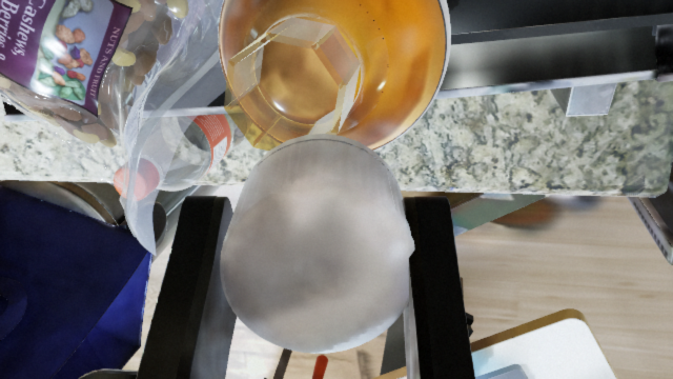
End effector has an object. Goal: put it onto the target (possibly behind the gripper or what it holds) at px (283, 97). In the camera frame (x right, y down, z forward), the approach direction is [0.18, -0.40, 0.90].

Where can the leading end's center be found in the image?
(320, 211)

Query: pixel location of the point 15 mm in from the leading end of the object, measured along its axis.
(317, 248)

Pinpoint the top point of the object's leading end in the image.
(320, 131)

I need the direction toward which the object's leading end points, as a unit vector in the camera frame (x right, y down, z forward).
[0.02, -0.37, 0.93]

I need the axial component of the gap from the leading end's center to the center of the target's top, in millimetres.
13

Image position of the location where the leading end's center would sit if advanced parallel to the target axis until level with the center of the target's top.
(333, 184)

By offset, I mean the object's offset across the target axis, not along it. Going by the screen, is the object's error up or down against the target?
The error is down on the screen.

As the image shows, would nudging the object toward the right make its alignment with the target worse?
Yes

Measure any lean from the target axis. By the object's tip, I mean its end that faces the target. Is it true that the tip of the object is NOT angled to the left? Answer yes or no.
no

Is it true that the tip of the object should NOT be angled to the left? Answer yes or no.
yes

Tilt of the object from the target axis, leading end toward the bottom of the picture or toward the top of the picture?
down

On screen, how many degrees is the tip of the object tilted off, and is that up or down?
2°, down
